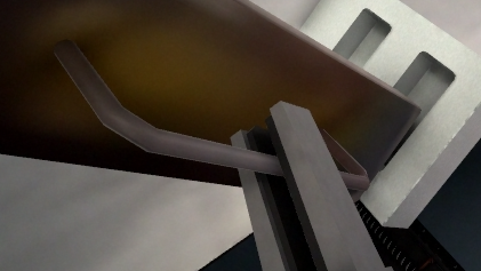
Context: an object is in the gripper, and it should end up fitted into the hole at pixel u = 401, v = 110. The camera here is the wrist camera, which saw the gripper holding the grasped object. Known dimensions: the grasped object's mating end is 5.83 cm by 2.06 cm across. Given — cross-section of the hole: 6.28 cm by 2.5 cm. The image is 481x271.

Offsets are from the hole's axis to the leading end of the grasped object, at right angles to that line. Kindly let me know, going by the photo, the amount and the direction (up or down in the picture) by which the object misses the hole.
Down, 21.6 mm
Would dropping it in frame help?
No
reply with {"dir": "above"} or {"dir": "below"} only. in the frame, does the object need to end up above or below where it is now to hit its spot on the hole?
{"dir": "above"}
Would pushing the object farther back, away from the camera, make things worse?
Yes
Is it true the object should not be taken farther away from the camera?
Yes
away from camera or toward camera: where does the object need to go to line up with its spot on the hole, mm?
toward camera, 4.3 mm
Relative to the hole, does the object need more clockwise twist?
Yes.
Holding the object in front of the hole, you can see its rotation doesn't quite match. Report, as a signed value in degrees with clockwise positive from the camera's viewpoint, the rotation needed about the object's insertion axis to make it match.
+3 degrees
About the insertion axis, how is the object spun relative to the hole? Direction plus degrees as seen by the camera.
CCW 3°
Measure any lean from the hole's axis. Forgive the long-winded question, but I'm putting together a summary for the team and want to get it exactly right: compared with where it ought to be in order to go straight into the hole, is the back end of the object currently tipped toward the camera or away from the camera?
Toward
